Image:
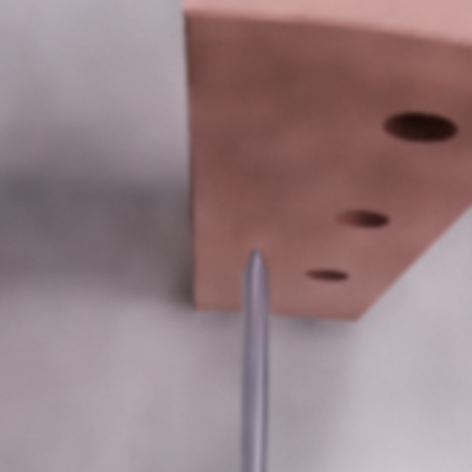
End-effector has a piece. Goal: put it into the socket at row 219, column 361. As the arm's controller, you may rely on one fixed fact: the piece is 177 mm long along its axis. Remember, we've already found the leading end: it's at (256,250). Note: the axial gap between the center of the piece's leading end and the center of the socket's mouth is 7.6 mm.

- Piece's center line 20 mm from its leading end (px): (255,361)
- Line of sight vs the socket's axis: 72 degrees
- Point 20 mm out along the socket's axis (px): (360,327)
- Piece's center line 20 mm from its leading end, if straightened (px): (253,361)
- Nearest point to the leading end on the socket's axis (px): (361,259)
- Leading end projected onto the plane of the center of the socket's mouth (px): (257,211)
